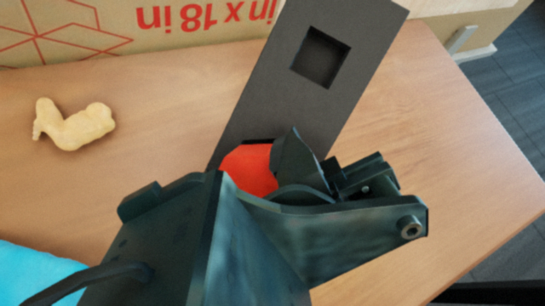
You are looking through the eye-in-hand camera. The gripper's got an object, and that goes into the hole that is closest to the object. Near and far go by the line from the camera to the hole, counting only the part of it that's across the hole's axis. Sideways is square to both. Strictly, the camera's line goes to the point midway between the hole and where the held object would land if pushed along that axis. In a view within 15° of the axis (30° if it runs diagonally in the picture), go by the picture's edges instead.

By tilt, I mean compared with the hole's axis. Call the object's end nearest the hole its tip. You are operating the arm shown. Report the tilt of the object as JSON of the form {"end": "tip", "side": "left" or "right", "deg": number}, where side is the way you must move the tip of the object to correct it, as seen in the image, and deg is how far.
{"end": "tip", "side": "left", "deg": 3}
